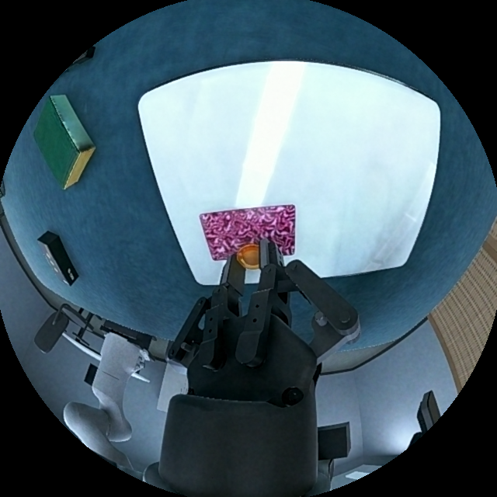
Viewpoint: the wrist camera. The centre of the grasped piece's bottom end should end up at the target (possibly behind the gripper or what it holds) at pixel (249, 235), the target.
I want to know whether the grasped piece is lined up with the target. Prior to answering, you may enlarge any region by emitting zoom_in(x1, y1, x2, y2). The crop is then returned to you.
zoom_in(140, 140, 320, 320)
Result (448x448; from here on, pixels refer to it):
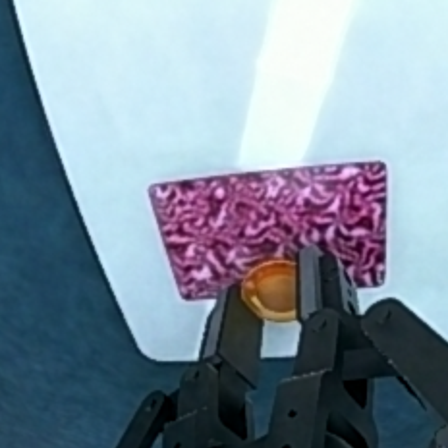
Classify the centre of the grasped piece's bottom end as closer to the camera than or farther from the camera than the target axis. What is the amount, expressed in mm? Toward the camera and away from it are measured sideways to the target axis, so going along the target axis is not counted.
Farther, 14.2 mm
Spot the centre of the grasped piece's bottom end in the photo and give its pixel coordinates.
(281, 286)
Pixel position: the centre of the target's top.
(272, 238)
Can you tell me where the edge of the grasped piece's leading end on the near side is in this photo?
(283, 255)
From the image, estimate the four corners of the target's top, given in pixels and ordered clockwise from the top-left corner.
(145, 185), (387, 160), (385, 286), (181, 301)
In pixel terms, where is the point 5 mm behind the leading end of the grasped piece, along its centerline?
(281, 295)
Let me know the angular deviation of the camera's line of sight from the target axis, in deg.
33°
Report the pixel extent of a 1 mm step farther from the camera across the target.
2.2
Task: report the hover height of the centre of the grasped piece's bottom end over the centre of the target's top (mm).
11.3 mm
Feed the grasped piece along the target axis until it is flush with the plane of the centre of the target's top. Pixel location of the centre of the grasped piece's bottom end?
(282, 268)
